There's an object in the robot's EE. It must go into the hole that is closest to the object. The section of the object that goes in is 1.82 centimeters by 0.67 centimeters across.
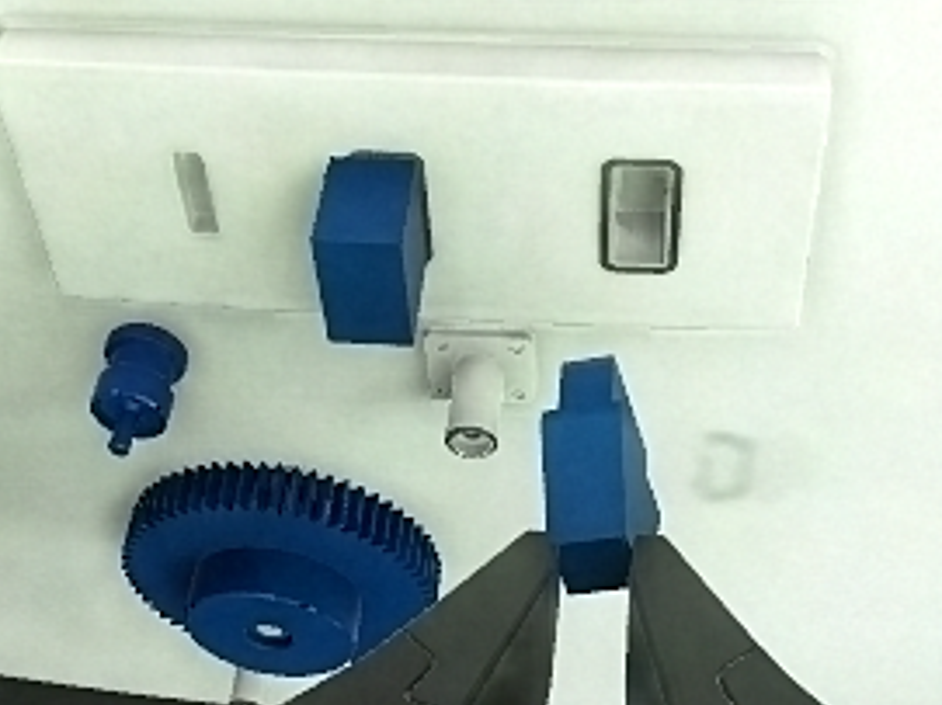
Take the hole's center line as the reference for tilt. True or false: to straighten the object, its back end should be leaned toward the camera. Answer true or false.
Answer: false
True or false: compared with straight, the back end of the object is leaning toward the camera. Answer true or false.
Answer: true
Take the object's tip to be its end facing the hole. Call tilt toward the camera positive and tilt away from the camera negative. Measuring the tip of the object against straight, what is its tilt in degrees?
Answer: -8°
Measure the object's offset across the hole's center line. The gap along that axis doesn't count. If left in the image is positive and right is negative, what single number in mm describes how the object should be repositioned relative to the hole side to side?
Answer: -3.6 mm
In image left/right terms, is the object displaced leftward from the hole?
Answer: Yes
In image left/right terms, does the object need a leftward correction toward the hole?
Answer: No
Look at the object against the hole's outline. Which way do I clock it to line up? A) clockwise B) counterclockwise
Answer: A
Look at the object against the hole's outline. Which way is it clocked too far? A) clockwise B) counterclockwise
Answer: B
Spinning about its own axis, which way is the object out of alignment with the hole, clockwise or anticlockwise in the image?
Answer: It's out anticlockwise.
